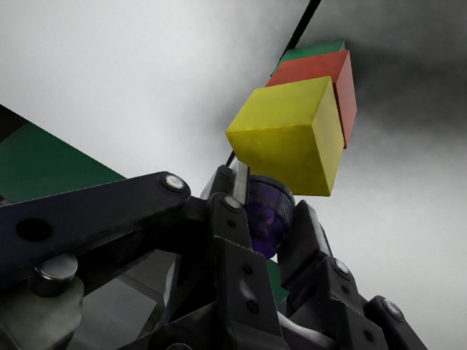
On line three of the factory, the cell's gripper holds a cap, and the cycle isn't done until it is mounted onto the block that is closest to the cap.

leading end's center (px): (261, 199)
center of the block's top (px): (277, 165)
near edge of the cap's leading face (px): (271, 176)
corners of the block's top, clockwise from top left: (223, 132), (311, 123), (331, 197), (253, 194)
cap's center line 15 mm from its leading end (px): (254, 223)
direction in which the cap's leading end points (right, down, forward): [0.27, -0.65, 0.71]
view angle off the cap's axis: 47 degrees
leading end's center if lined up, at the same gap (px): (258, 206)
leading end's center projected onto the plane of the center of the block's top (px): (280, 158)
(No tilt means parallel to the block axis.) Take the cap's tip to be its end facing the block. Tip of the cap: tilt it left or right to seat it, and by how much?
Right by 6°
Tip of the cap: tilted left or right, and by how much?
Left by 6°
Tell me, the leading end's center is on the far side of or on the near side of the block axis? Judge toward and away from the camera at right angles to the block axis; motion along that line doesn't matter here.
near side
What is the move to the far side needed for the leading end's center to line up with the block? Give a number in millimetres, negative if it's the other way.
6
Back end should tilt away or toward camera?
away
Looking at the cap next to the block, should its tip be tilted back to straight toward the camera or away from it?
Its tip should be tilted back toward the camera.
